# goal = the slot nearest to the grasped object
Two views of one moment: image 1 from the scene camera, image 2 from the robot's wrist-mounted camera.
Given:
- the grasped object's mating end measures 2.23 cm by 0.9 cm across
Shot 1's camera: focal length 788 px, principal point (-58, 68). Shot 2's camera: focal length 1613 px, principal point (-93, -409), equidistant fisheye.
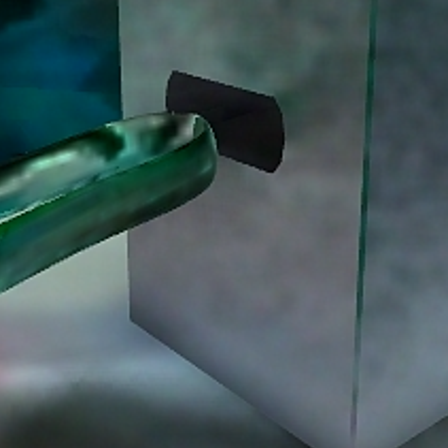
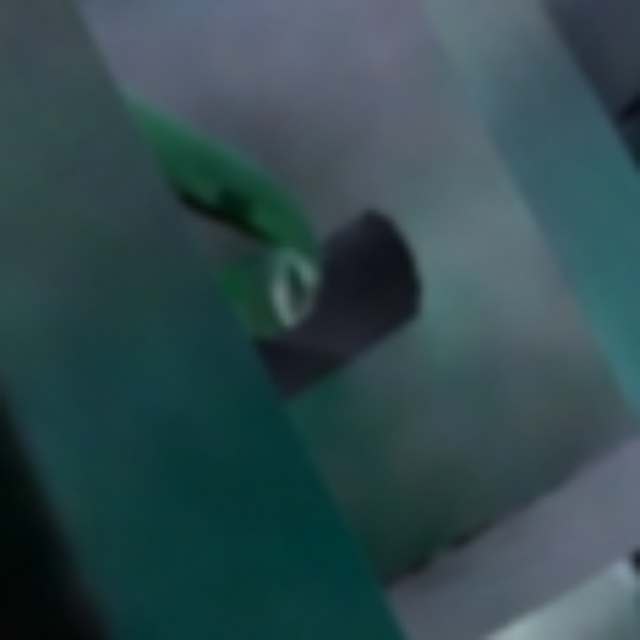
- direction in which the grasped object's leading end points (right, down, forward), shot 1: [0.88, -0.27, 0.39]
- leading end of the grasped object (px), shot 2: (285, 289)

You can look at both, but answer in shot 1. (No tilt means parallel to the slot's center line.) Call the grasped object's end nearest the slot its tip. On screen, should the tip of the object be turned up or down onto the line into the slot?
down

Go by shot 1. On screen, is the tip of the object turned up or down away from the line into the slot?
up
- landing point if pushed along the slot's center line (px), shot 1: (217, 133)
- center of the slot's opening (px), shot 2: (307, 320)
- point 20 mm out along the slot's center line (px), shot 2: (185, 287)
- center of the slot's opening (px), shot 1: (220, 119)
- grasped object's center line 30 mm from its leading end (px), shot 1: (57, 198)

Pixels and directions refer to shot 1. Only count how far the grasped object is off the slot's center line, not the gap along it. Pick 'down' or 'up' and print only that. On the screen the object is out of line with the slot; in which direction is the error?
down

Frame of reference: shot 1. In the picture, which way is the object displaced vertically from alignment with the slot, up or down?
Down

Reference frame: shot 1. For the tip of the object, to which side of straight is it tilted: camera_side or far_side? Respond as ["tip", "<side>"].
["tip", "camera_side"]

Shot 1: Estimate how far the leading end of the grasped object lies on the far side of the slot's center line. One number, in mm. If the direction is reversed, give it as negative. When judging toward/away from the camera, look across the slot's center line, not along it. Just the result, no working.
1.8

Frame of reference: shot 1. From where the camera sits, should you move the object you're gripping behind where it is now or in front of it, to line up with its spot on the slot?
In front
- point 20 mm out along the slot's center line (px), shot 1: (127, 148)
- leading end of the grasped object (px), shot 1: (203, 138)
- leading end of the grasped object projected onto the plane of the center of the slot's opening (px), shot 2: (303, 294)
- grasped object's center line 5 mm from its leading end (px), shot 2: (255, 277)

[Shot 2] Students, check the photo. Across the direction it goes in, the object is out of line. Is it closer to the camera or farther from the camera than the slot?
Farther
